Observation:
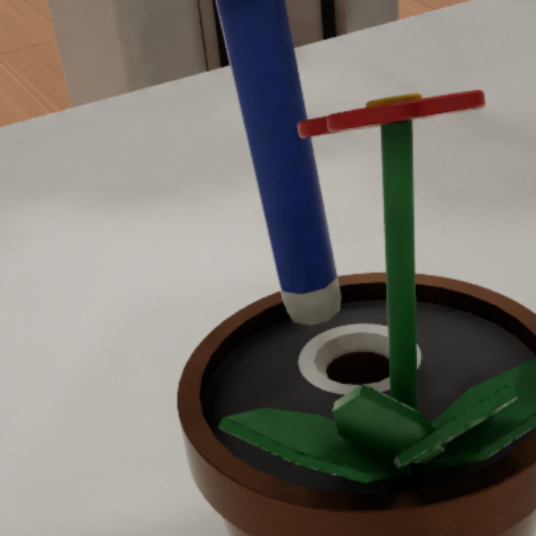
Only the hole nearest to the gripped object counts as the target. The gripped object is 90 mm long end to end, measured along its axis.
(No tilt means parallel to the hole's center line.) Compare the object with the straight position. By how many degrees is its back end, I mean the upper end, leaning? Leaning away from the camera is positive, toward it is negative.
+4°

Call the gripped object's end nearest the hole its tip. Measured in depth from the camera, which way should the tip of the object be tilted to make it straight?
Away from the camera

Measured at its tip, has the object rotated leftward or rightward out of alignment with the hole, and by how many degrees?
Rightward, 6°

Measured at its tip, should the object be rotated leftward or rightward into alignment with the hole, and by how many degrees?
Leftward, 6°

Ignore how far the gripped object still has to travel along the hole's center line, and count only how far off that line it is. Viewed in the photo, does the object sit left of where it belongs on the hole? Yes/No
Yes

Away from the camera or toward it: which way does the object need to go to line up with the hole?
toward

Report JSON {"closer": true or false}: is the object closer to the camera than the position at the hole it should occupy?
{"closer": false}
